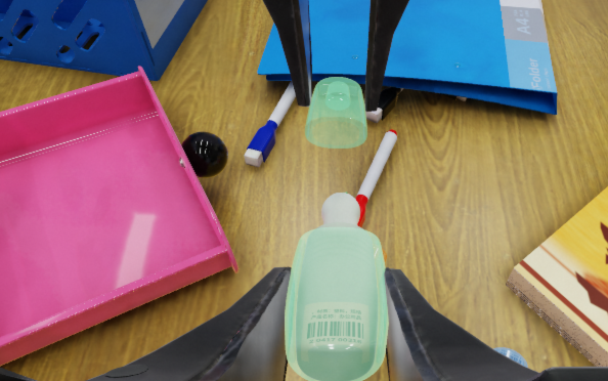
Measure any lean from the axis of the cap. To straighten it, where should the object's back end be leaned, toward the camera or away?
It should be leaned away from the camera.
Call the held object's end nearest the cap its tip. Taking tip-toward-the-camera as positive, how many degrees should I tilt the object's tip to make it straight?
10 degrees
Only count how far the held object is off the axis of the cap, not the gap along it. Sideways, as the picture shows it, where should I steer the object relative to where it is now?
Further left
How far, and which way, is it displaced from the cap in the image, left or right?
3.2 mm right
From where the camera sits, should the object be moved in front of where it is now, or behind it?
in front
